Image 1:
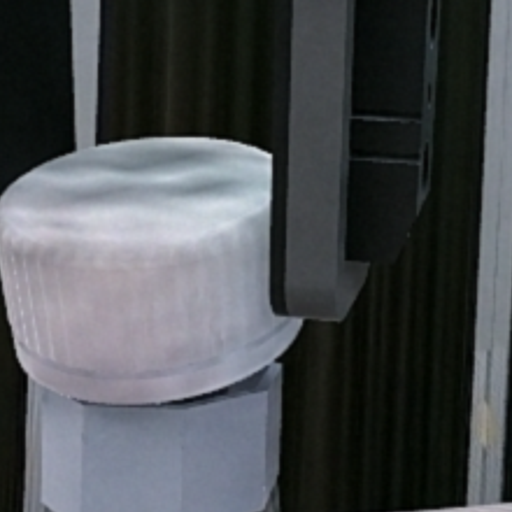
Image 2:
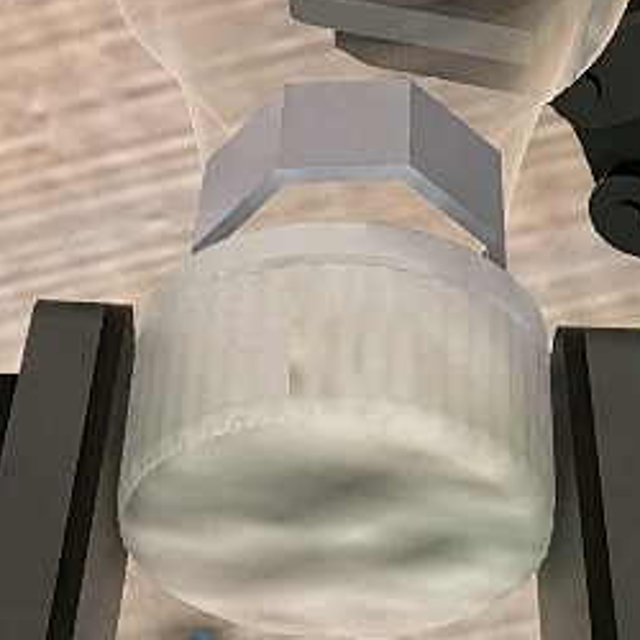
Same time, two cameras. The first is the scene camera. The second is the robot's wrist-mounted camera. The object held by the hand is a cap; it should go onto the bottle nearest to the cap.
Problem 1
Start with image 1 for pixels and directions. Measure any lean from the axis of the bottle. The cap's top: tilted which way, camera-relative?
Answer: Toward the camera.
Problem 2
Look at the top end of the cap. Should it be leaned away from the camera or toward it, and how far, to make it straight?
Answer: Away from the camera, 18 degrees
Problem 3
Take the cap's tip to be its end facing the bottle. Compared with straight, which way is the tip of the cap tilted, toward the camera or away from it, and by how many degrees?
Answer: Away from the camera, 18°
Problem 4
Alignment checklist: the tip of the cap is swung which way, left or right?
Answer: right
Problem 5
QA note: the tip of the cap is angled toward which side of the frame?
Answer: Right
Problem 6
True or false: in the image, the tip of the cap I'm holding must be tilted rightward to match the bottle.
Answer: False
